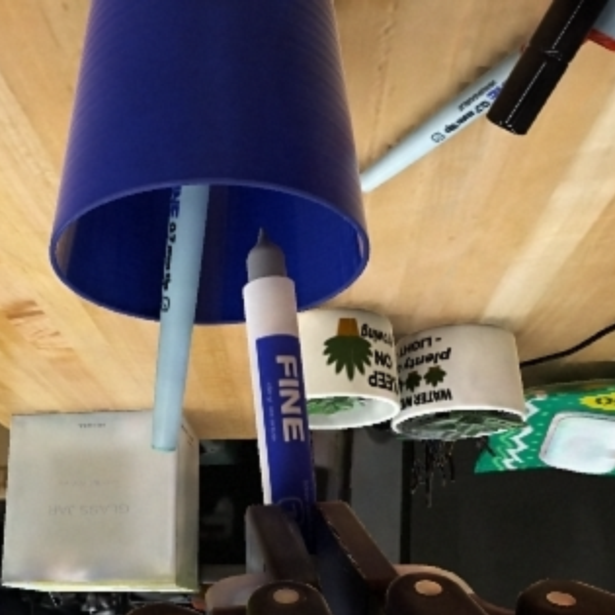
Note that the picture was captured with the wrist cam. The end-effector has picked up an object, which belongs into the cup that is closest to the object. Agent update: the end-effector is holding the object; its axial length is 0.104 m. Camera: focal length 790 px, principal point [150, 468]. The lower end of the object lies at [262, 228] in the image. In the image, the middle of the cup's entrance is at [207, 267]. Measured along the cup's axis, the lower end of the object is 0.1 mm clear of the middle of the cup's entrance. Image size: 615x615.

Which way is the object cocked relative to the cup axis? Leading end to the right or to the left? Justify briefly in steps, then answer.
Leading end at [262, 228]
50 mm back along its center line: [282, 435]
If it were straight, that would be at [263, 437]
The difference has a component of 19.0 px to the right
At about 4.59 px/mm, that's 19.0 / 4.59 = 4.1 mm
Its rear end leans asin(4.1 / 50) = 5° that way, so its leading end points to the left
So: Left

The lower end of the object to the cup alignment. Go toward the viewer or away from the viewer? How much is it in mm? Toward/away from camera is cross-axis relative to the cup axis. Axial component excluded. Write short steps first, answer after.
Leading end at [262, 228], cup at [207, 267]
Gap along the axis ≈ 0.1 mm
Pushed straight in, it lands at [262, 227]
Its miss has a component of 37.8 px toward the viewer
Scale that way ≈ 1.89 px/mm
Offset = 37.8 / 1.89 = 20.0 mm
So: 20.0 mm away
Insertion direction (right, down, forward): [0.02, -0.98, 0.19]
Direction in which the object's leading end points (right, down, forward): [-0.06, -0.98, 0.21]
